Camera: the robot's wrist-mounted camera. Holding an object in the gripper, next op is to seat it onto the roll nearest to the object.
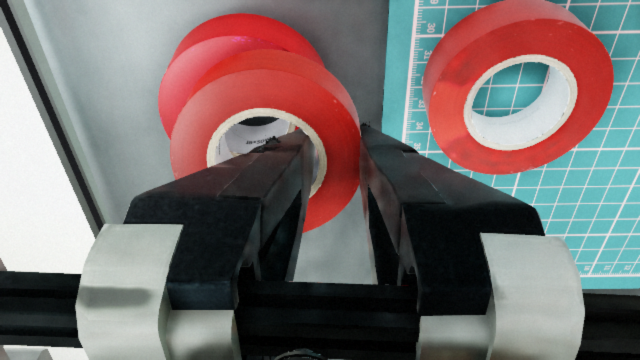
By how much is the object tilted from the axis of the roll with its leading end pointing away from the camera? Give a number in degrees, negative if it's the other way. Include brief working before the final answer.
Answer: If it were straight, the object would be seen about 35° from end-on
It's seen about 28° from end-on
Its back end leans 35 - 28 = 7° nearer to the camera, so its leading end points further from the camera
=> +7
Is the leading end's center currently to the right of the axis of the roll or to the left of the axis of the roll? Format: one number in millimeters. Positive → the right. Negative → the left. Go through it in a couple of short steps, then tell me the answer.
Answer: Leading end at (272, 135), roll at (244, 117)
Gap along the axis ≈ 8.3 mm
Pushed straight on, it lands at (274, 121)
Its miss has a component of 29.7 px to the right
Scale that way ≈ 2.88 px/mm
Offset = 29.7 / 2.88 = 10.3 mm
=> +10.3
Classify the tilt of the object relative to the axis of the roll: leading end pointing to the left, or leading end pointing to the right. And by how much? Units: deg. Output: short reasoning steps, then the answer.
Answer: Leading end at (272, 135)
10 mm back along its center line: (269, 149)
If it were straight, that would be at (269, 153)
The difference has a component of 0.6 px to the left
At about 3.11 px/mm, that's 0.6 / 3.11 = 0.2 mm
Its back end leans asin(0.2 / 10) = 1° that way, so its leading end points to the right
=> Right, 1°
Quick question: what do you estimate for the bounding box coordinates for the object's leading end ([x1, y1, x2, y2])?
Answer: [183, 48, 359, 207]
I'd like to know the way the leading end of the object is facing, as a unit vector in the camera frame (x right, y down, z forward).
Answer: [-0.01, -0.54, 0.84]
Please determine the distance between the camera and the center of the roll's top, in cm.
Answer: 18.2 cm
